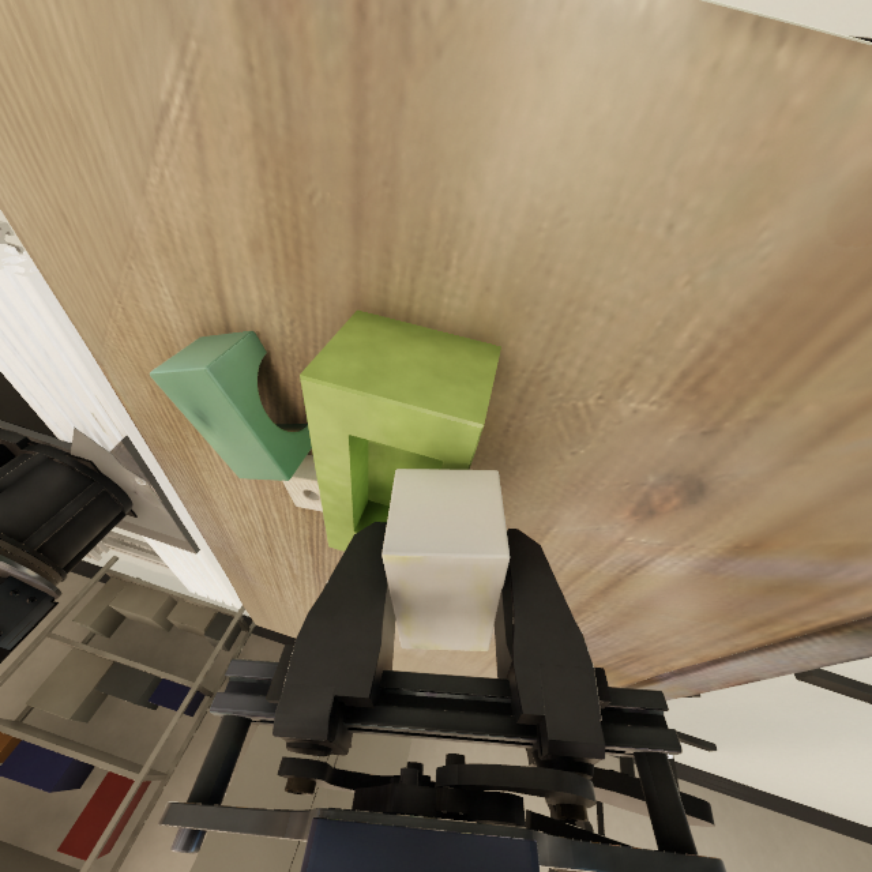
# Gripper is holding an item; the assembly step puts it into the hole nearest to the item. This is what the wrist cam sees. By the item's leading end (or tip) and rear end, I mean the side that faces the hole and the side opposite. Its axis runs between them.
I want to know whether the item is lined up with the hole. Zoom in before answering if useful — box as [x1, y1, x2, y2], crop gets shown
[300, 340, 740, 780]
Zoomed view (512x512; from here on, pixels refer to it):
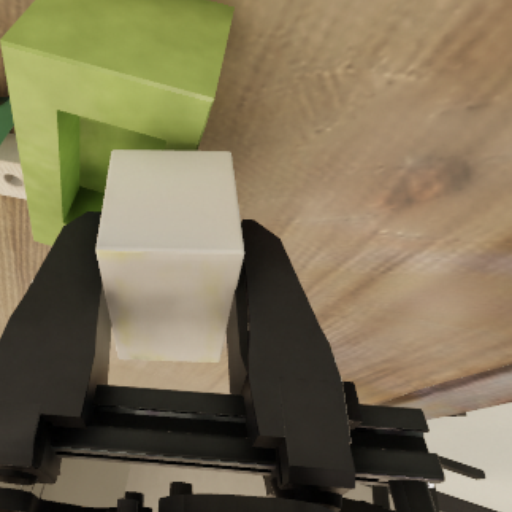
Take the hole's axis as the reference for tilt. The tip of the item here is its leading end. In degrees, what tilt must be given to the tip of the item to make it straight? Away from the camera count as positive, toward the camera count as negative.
-6°
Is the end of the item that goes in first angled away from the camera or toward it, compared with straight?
away
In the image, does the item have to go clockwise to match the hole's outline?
Yes.
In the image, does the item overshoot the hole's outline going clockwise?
No.
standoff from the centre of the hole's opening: 6.1 mm
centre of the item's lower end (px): (170, 219)
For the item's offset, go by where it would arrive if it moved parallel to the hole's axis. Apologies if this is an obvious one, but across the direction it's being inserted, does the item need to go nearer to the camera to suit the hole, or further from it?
further
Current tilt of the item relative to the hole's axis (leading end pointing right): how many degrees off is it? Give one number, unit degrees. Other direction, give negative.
-11
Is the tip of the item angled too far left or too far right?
Too far left
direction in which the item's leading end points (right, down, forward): [0.03, -0.66, 0.75]
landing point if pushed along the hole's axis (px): (174, 202)
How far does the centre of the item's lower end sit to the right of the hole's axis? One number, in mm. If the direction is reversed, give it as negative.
22.0
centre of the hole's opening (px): (105, 188)
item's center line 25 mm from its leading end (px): (169, 303)
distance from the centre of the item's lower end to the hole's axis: 22.6 mm
